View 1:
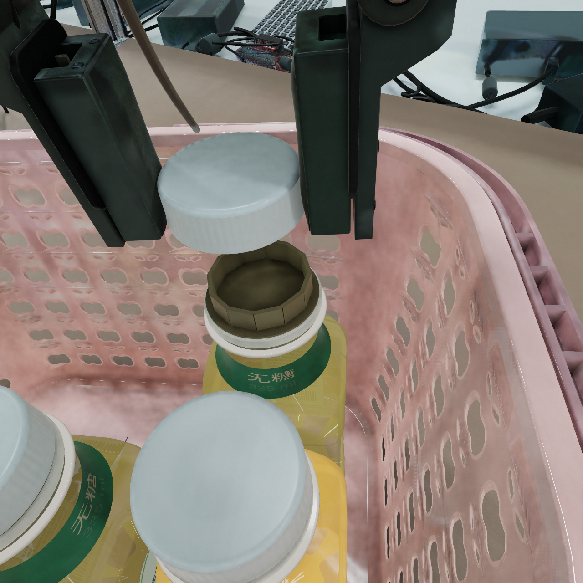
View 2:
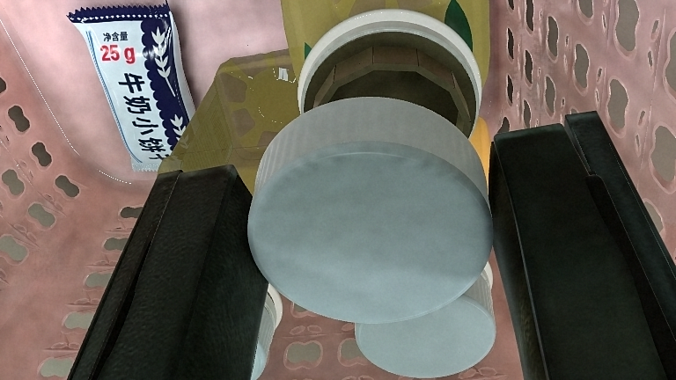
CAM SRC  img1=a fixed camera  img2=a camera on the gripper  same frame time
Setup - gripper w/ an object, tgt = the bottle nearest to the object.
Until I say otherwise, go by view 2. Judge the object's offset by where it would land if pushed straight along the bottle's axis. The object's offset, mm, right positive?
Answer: -3.8 mm
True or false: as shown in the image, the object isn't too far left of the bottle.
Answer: False
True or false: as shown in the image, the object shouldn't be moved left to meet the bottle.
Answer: True
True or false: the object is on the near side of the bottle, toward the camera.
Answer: True
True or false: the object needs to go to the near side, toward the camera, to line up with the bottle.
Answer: False
